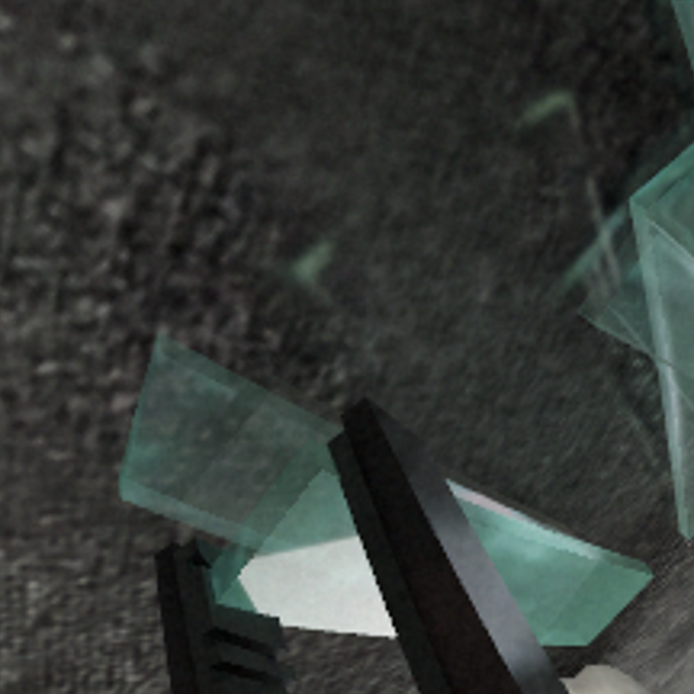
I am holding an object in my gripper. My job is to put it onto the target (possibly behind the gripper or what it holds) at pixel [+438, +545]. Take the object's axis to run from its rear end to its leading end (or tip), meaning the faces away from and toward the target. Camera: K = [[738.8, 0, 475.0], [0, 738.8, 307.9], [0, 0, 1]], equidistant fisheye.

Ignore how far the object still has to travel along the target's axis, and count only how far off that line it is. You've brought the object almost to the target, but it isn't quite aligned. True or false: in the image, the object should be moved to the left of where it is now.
True

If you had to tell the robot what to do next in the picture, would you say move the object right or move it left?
I'd say move it left.

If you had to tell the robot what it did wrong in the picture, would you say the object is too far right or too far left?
I'd say it's too far right.

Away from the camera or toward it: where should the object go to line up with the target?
Away from it

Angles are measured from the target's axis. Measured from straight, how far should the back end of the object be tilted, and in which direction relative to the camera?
4°, toward the camera
